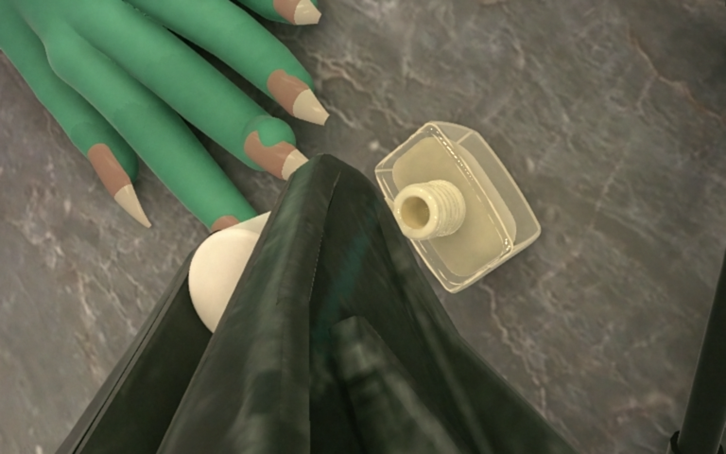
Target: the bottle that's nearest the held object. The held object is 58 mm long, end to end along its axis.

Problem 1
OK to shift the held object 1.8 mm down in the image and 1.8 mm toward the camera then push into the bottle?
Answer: No. Swing the held object's back end 8.6° up in the image and 4.7° away from the camera, pivoting on its leading end. Then make that move, and guide it straight in.
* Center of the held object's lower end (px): [390, 206]
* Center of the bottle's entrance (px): [414, 212]
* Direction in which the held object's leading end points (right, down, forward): [0.36, -0.21, 0.91]
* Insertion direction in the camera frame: [0.45, -0.07, 0.89]
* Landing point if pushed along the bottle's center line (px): [405, 205]
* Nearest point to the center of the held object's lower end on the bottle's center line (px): [399, 214]
